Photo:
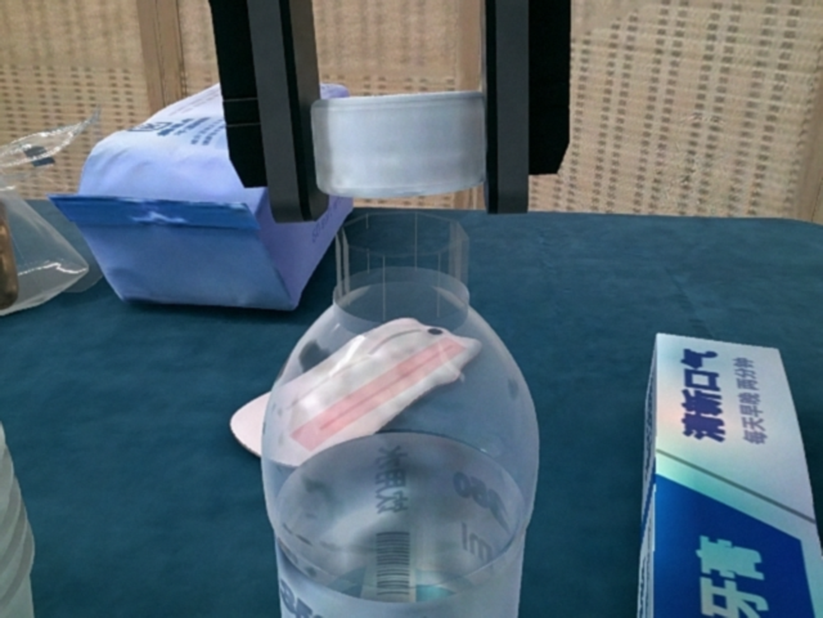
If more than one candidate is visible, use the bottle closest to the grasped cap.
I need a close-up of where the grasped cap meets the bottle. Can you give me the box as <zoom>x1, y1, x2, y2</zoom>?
<zoom>230, 0, 520, 290</zoom>
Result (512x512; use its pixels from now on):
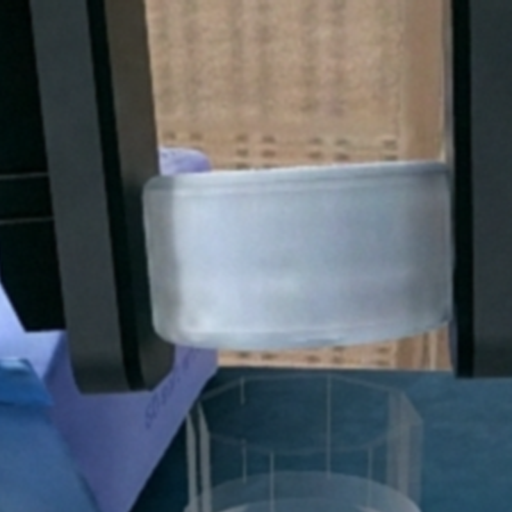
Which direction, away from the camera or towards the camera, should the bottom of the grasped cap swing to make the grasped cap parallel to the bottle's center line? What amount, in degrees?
Away, 11 deg
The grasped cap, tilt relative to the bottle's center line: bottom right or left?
Right
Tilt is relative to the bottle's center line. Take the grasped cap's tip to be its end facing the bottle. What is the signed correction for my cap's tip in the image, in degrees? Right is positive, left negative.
-3°
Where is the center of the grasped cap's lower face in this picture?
(305, 330)
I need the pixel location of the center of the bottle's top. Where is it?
(302, 411)
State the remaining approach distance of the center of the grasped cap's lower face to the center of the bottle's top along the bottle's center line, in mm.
8.6 mm
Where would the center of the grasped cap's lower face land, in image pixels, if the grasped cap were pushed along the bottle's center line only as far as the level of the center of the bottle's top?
(305, 410)
